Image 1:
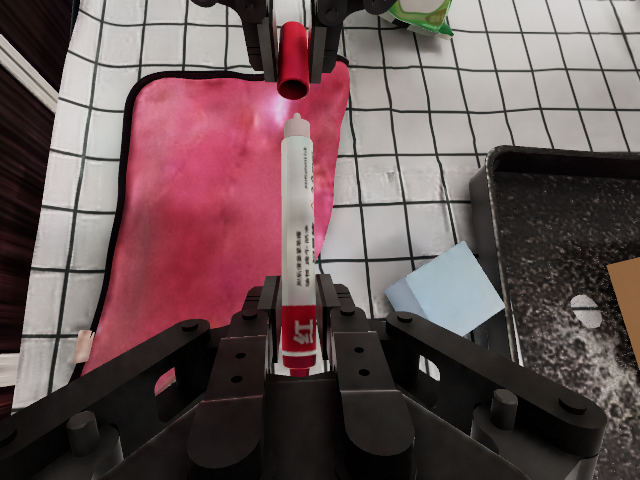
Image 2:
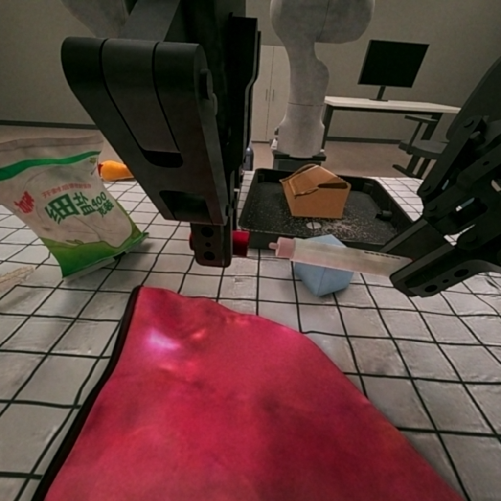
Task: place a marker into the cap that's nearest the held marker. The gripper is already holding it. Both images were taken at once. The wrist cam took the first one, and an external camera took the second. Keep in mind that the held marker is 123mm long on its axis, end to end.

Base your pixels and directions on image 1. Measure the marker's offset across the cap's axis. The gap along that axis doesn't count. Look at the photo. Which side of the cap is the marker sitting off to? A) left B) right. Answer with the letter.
B
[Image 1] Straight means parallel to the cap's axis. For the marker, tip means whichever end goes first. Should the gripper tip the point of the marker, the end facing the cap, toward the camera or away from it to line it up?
Away from it
